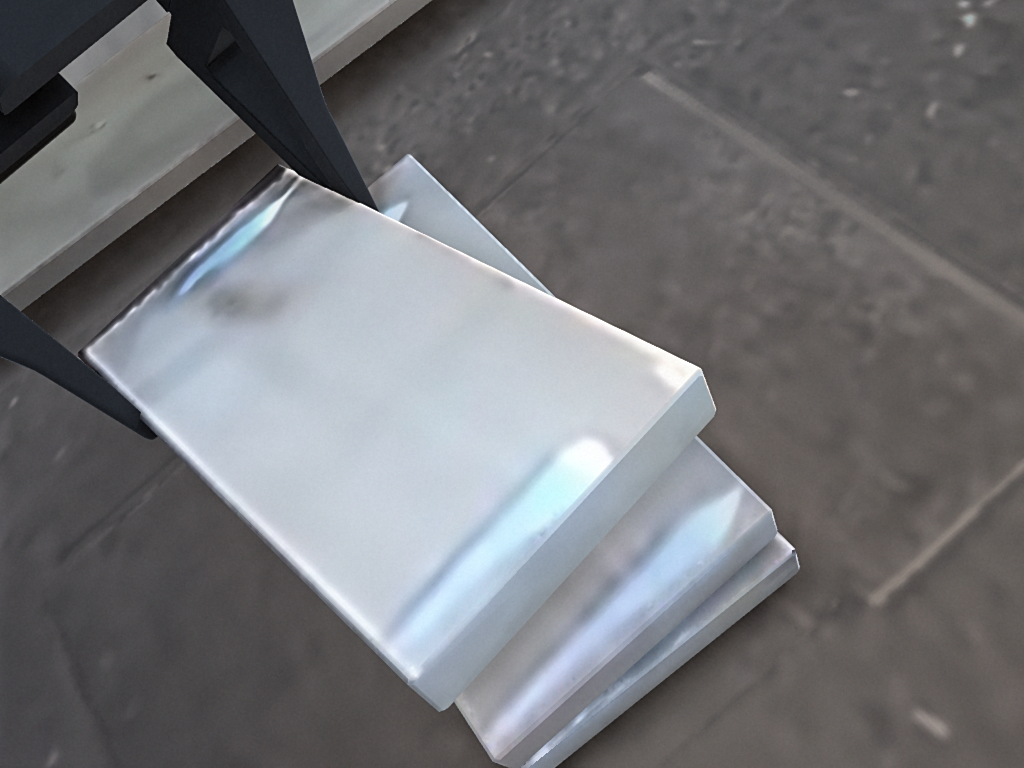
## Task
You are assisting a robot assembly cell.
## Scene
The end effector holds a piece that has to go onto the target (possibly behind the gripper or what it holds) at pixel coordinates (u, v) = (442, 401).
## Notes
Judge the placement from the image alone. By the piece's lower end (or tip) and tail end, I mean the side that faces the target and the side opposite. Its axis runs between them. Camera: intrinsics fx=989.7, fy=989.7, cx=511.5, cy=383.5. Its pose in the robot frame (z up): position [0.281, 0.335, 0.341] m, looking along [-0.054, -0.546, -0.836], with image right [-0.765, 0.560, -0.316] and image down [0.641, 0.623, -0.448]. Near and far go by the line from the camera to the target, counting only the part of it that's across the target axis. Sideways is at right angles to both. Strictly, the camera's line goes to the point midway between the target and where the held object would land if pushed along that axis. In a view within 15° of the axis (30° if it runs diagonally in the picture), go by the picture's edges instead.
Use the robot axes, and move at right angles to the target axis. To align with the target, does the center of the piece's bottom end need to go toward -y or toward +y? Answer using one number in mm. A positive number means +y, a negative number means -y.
5.3
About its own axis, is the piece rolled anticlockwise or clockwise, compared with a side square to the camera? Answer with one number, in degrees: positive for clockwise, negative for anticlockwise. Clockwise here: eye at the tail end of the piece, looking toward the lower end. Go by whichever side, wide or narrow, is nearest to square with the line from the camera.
-10
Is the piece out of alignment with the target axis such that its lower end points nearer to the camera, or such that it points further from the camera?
nearer
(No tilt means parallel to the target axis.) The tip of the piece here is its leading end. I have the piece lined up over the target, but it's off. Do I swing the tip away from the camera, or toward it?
Away from the camera.
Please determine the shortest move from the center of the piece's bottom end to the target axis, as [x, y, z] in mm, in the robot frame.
[-14.0, 5.3, 0.0]
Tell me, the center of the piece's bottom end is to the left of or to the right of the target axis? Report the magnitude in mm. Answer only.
left, 13.6 mm
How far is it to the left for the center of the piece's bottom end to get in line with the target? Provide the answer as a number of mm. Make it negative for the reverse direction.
-13.6
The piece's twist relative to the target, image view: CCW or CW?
CCW
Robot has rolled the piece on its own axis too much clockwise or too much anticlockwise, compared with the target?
anticlockwise
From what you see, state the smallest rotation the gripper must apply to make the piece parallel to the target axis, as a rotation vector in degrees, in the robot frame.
[-10, 4, 0]
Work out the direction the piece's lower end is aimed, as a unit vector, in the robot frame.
[0.07, 0.18, -0.98]
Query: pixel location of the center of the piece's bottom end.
(358, 394)
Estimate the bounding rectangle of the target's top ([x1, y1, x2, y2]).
[200, 150, 780, 763]
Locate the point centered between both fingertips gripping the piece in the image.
(268, 325)
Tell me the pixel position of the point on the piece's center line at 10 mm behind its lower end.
(337, 368)
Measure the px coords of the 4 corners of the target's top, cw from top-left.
(200, 320), (409, 150), (780, 515), (492, 763)
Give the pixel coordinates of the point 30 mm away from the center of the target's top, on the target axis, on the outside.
(392, 343)
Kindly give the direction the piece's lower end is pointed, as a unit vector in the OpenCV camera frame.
[0.36, 0.59, 0.72]
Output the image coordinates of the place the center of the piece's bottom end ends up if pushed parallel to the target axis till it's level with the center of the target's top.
(389, 424)
